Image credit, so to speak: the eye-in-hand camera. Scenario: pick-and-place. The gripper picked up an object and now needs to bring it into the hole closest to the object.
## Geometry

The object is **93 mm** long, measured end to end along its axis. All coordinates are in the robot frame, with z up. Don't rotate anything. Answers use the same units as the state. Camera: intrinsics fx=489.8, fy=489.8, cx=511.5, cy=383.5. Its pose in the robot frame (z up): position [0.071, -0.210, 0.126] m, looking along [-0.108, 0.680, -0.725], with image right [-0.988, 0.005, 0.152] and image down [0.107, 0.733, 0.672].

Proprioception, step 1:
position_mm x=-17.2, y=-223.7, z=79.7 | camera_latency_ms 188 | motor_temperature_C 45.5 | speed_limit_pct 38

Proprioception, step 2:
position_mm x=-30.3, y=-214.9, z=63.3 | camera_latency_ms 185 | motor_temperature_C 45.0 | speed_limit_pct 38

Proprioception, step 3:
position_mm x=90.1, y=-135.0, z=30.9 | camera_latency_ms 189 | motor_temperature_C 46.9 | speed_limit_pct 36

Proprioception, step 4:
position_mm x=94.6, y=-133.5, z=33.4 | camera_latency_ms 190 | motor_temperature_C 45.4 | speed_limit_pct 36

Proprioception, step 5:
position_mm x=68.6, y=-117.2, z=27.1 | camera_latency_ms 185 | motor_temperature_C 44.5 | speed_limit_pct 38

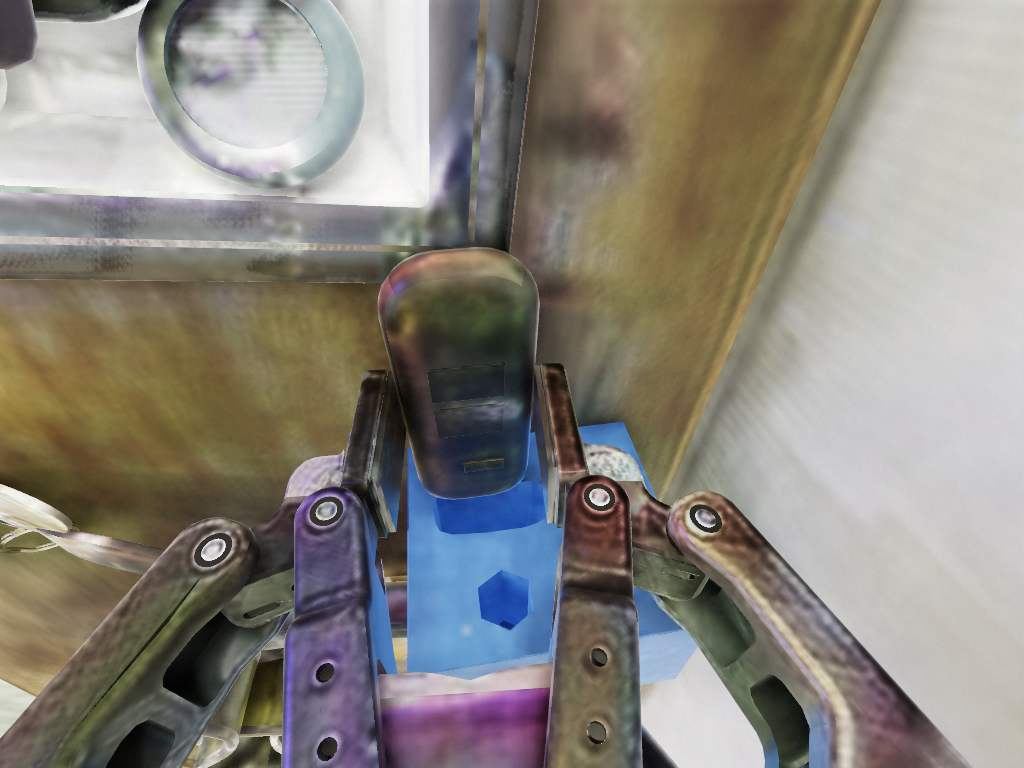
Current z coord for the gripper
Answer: 27.1
